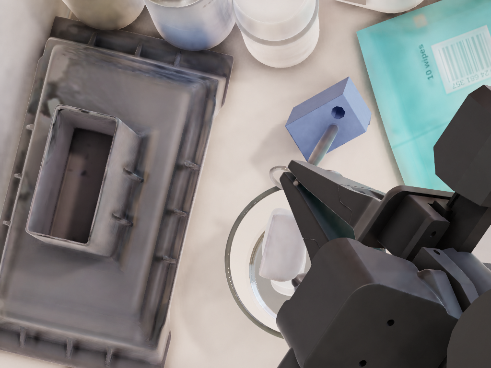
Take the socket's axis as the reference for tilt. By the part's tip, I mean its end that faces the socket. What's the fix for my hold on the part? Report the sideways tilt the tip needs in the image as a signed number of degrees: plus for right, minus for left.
-4°
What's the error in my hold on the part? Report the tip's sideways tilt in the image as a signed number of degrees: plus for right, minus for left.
4°
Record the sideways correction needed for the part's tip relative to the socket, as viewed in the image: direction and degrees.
Left, 4°
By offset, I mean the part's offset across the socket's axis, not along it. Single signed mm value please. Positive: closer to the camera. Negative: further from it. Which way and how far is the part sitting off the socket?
-6.9
